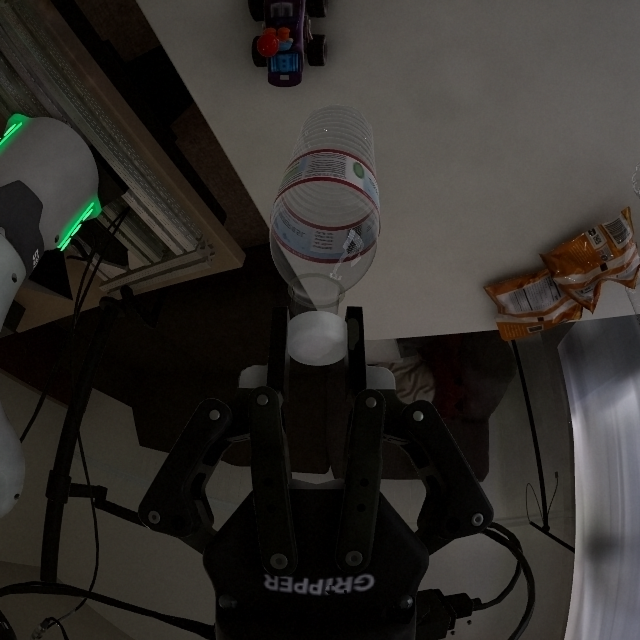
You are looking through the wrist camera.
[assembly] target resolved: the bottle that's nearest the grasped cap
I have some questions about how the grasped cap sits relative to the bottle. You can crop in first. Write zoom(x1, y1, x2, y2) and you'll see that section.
zoom(270, 260, 390, 380)
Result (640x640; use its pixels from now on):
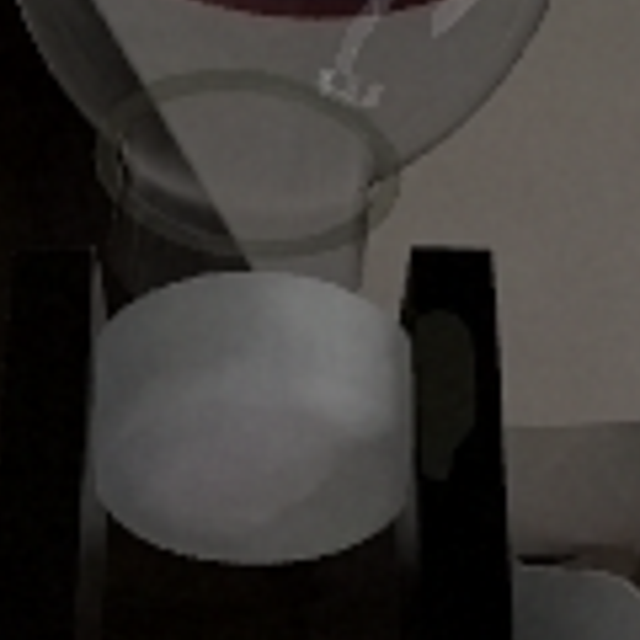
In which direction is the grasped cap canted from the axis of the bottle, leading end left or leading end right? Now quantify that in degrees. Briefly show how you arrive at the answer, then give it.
Leading end at (254, 373)
10 mm back along its center line: (252, 471)
If it were straight, that would be at (241, 477)
The difference has a component of 9.5 px right
At about 12.09 px/mm, that's 9.5 / 12.09 = 0.8 mm
Its rear end leans asin(0.8 / 10) = 5° that way, so its leading end points left
=> 5° left
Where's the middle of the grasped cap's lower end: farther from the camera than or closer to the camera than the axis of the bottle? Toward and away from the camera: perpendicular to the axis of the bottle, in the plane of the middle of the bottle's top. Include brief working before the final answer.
Leading end at (254, 373), bottle at (234, 266)
Gap along the axis ≈ 8.8 mm
Pushed straight on, it lands at (264, 287)
Its miss has a component of 16.9 px farther from the camera
Scale that way ≈ 6.17 px/mm
Offset = 16.9 / 6.17 = 2.7 mm
=> farther
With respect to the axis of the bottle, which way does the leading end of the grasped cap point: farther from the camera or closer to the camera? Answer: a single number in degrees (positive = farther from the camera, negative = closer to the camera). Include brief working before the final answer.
Leading end at (254, 373)
10 mm back along its center line: (252, 471)
If it were straight, that would be at (241, 477)
The difference has a component of 6.2 px closer to the camera
At about 5.34 px/mm, that's 6.2 / 5.34 = 1.2 mm
Its rear end leans asin(1.2 / 10) = 7° that way, so its leading end points farther from the camera
=> 7
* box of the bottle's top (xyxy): [106, 191, 362, 333]
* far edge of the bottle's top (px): (227, 332)
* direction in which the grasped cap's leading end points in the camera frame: [0.01, -0.79, 0.61]
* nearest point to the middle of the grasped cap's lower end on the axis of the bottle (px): (223, 353)
